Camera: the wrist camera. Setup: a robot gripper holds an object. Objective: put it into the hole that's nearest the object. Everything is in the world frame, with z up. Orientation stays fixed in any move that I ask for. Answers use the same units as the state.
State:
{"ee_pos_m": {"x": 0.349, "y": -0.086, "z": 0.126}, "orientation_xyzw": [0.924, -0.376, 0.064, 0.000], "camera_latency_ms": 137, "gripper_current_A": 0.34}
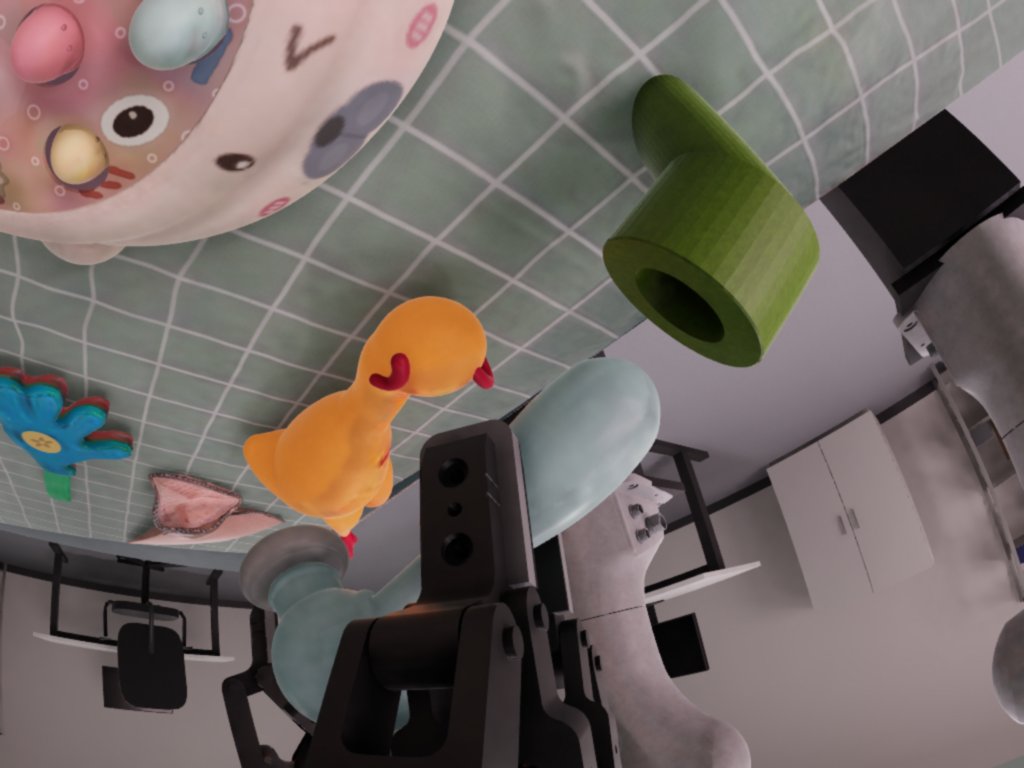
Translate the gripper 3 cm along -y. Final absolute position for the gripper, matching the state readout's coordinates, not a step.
{"x": 0.349, "y": -0.116, "z": 0.126}
